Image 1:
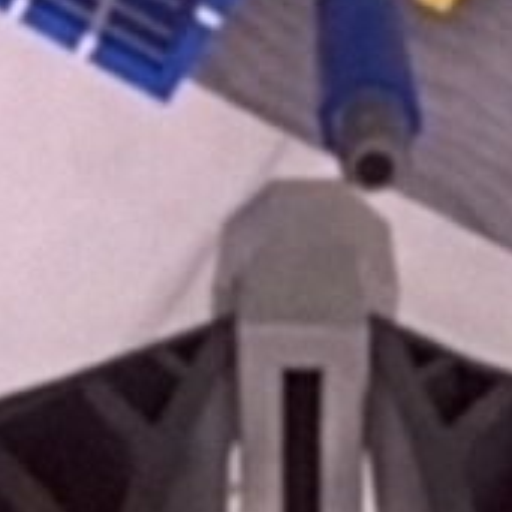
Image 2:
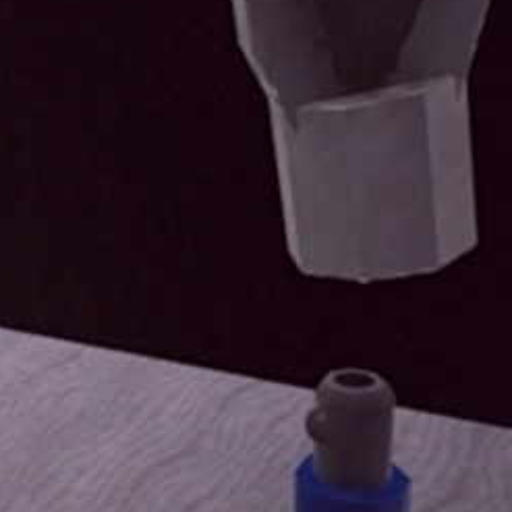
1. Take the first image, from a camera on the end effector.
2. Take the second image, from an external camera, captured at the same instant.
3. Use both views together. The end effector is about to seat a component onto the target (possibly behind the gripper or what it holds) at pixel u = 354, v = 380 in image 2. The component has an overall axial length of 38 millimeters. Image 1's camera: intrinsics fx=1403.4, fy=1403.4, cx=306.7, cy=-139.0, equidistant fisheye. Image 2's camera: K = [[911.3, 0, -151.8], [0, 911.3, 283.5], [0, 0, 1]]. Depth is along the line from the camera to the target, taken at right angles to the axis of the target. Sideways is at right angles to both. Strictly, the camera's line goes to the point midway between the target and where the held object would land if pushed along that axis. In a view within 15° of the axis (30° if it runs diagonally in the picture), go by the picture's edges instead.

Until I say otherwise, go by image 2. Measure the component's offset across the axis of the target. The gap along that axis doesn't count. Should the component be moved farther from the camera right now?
Yes
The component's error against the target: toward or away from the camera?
Toward
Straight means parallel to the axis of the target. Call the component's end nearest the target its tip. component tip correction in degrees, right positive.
-6.4
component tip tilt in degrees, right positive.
6.4
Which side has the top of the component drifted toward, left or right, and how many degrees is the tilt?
Left, 6.4°
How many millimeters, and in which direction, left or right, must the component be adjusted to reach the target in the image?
2 mm, left
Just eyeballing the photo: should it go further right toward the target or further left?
It should go further left.
